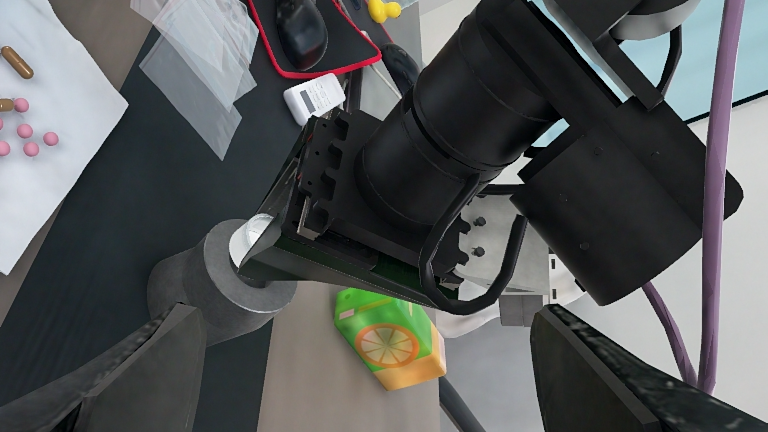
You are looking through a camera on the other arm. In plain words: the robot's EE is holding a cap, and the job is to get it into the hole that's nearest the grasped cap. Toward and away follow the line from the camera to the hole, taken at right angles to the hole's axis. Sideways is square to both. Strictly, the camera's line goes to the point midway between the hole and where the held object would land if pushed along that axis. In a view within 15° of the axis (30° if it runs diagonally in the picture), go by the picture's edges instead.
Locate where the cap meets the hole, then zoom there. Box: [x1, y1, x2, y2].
[170, 190, 300, 320]
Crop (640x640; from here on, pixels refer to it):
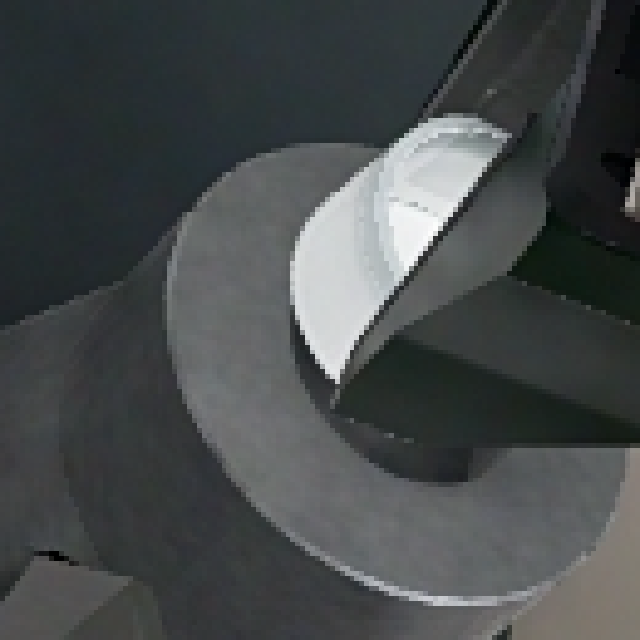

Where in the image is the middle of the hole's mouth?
(409, 364)

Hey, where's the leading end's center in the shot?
(399, 309)

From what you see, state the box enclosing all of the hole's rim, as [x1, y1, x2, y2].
[291, 248, 523, 484]

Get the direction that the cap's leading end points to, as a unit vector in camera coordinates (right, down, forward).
[-0.64, 0.43, 0.64]

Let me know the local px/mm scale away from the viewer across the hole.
6.0

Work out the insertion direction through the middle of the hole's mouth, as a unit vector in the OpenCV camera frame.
[-0.62, 0.52, 0.59]

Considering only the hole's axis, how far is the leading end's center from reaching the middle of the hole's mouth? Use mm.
8.8 mm

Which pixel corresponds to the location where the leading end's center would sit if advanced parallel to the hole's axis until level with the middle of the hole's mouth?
(363, 345)

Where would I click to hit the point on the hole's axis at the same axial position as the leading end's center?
(446, 329)

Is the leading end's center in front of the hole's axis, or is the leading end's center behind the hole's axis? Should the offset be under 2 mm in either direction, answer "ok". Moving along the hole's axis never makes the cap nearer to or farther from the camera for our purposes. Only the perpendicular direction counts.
in front

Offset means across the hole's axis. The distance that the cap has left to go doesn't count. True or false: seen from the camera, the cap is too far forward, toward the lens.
True

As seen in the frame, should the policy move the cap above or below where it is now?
Below

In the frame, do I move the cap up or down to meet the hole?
down

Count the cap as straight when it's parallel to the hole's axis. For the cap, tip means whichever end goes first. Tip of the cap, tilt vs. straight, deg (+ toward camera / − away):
-4°

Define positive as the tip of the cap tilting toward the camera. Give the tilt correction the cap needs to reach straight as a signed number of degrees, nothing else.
4

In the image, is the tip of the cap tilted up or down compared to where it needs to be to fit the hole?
up

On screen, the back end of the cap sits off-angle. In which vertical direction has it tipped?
Down
